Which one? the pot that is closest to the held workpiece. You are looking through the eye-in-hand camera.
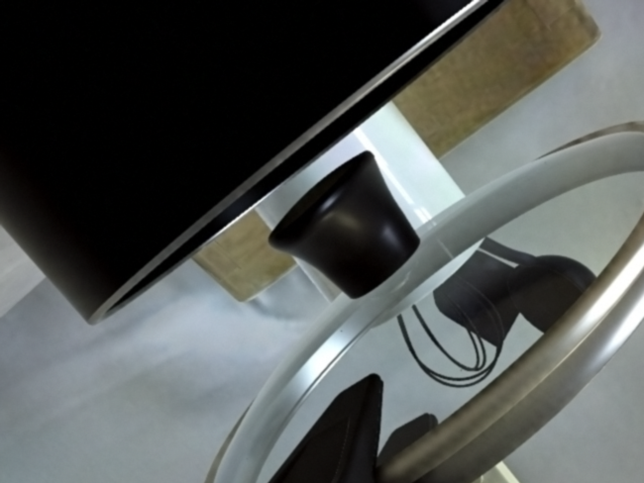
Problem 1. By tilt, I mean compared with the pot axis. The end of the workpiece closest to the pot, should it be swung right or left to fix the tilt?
It should be swung right.
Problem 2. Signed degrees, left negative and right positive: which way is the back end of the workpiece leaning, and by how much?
+2.0°
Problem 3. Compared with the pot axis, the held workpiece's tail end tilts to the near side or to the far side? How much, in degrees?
1.0° to the far side
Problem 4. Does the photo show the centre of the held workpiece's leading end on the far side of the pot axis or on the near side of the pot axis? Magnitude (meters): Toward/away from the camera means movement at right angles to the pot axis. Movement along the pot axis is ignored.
Can't tell exactly from this view: probably between 0.0130 m to the near side and 0.0150 m to the far side. I'd look again from closer, or from another side.
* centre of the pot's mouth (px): (329, 140)
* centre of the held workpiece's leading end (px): (314, 185)
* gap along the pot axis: 0.0072 m
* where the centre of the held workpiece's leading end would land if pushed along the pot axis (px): (298, 165)
